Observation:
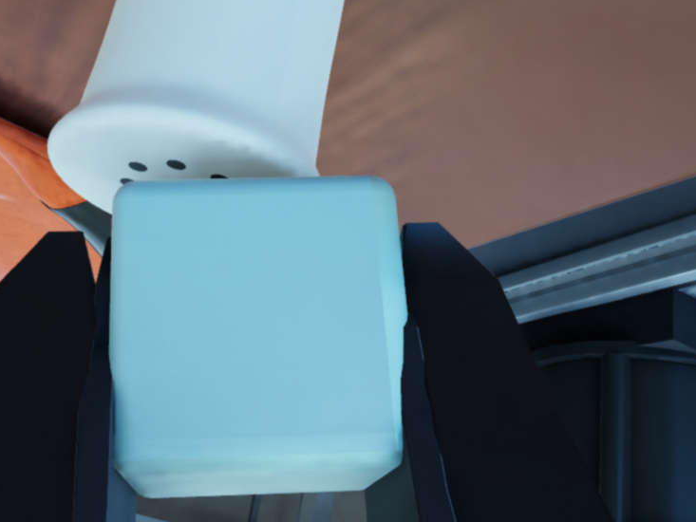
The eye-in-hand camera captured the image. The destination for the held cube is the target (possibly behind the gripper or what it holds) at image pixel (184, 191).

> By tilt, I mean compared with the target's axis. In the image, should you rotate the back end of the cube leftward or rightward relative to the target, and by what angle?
Leftward, 14°
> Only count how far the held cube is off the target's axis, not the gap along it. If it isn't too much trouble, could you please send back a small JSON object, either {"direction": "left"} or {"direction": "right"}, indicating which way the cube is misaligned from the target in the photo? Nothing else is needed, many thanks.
{"direction": "right"}
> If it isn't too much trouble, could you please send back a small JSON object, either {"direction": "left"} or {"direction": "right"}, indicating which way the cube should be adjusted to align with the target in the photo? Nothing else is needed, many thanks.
{"direction": "left"}
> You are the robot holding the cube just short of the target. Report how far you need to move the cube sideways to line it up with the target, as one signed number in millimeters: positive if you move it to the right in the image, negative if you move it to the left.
-7.2 mm
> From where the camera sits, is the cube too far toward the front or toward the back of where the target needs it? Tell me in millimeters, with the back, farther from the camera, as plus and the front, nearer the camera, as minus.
-3.9 mm
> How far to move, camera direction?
3.9 mm away from the camera.
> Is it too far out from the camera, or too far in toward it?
Too far in toward the camera, 3.9 mm.
